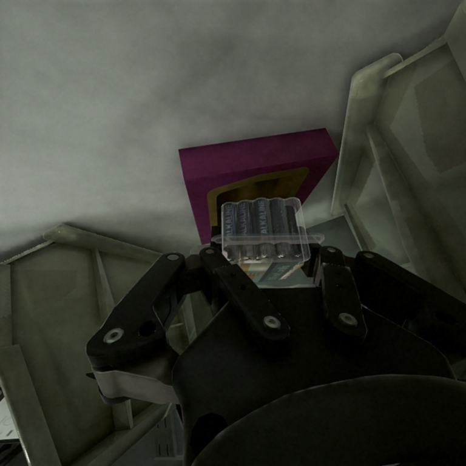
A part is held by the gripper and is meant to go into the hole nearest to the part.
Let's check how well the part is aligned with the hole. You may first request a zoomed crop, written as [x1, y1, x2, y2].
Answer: [190, 120, 360, 290]
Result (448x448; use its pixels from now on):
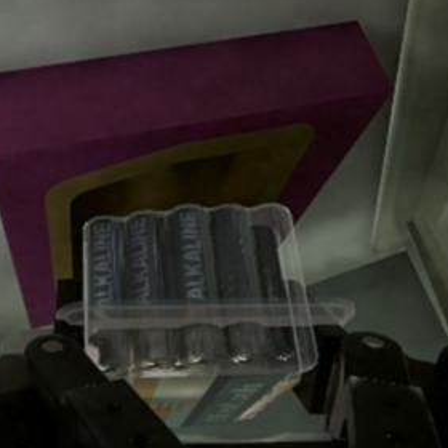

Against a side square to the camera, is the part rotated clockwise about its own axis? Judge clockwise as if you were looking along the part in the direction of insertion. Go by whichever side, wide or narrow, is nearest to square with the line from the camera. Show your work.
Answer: Across its leading end, its midline runs from (85, 262) to (261, 260)
Square to the camera, that would run from (86, 269) to (264, 253)
So it's rolled about 9° clockwise
So: yes

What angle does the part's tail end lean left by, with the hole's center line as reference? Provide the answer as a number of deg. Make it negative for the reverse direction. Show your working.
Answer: Leading end at (173, 261)
30 mm back along its center line: (181, 354)
If it were straight, that would be at (202, 353)
The difference has a component of 20.0 px left
At about 3.5 px/mm, that's 20.0 / 3.5 = 5.7 mm
Its tail end leans asin(5.7 / 30) = 11° that way, so its leading end points right
So: 11

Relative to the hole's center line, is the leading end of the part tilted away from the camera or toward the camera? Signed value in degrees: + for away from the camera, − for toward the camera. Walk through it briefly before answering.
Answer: If it were straight, the part would be seen about 68° from end-on
It's seen about 63° from end-on
Its tail end leans 68 - 63 = 5° toward the camera, so its leading end points away from the camera
So: 5

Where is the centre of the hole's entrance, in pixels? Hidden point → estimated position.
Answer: (163, 227)

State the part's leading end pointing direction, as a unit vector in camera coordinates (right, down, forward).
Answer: [-0.03, -0.91, 0.41]

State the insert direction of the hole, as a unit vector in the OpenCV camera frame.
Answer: [-0.24, -0.91, 0.34]

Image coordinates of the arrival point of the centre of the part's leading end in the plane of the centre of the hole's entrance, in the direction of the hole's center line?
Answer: (163, 226)

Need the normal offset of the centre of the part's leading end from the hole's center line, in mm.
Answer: 0.9
